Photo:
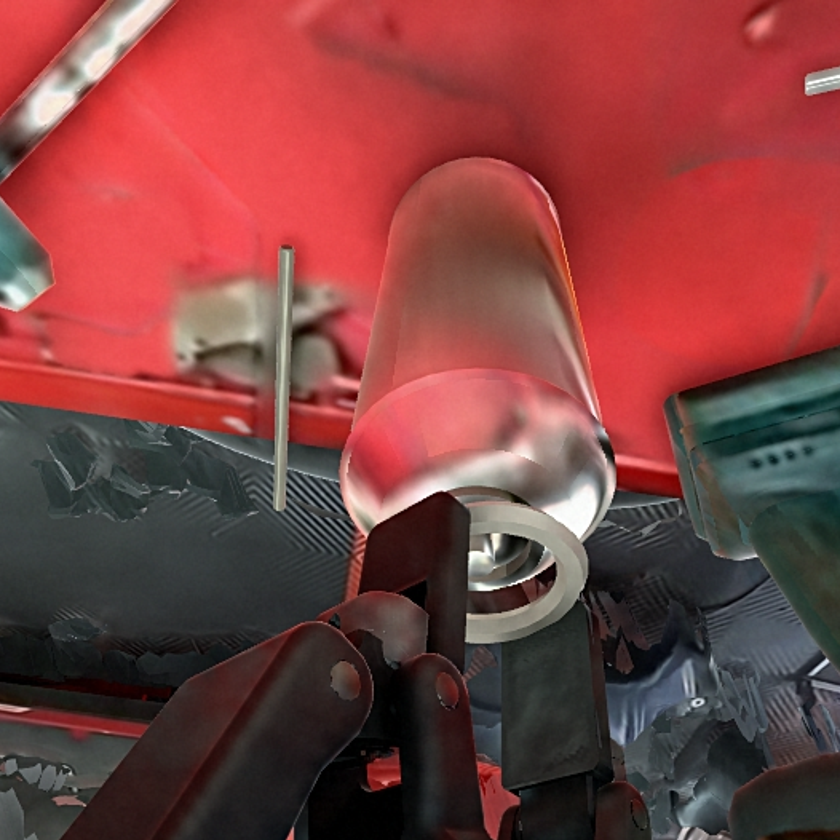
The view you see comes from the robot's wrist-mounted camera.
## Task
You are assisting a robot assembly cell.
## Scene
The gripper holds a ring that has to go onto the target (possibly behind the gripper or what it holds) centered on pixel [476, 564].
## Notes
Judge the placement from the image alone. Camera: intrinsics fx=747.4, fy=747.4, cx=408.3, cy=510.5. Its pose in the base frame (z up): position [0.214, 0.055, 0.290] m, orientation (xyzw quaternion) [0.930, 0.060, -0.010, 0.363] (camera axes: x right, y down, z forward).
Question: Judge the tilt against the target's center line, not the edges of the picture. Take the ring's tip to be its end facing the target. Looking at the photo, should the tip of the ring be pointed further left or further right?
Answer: It should be pointed further right.
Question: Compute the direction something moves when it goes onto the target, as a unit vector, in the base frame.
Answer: [0.00, 0.00, -1.00]
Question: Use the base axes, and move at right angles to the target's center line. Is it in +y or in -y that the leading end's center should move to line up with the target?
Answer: -y
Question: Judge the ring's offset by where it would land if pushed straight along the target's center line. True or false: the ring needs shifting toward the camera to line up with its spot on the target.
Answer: False
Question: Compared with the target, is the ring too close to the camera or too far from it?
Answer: Too close
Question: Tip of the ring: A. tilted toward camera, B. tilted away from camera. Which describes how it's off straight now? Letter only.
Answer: A
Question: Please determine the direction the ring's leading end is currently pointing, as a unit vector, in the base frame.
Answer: [-0.06, 0.02, -1.00]
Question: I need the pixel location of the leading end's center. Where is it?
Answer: (486,567)
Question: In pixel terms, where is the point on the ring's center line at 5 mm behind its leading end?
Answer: (488,585)
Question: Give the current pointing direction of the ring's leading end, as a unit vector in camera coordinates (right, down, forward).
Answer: [0.00, -0.69, 0.72]
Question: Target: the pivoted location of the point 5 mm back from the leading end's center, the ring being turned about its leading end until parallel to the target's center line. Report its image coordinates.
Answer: (486,585)
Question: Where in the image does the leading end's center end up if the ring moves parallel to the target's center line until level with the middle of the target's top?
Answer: (486,557)
